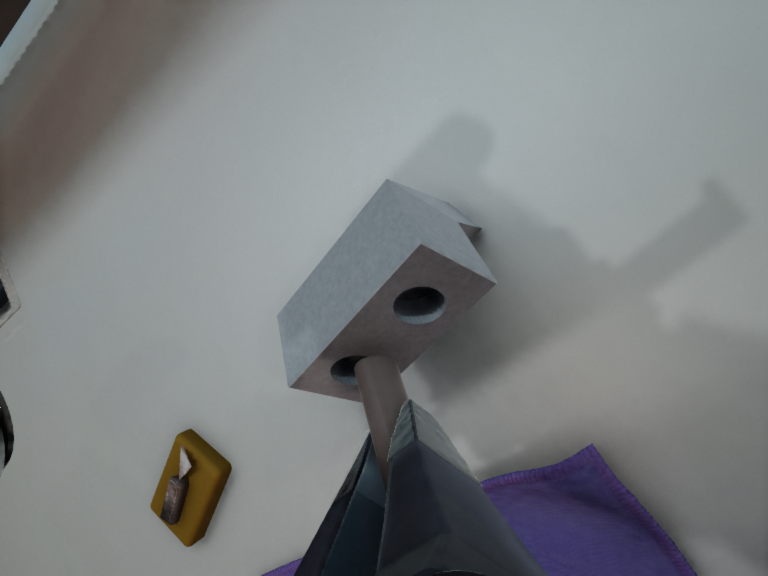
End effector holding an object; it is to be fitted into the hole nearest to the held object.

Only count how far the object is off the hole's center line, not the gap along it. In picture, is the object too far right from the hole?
Yes

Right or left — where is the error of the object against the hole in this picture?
Right

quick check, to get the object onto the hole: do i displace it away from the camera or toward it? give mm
away from the camera, 6.9 mm

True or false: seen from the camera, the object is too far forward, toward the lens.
True

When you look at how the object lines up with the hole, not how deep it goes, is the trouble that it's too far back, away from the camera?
No
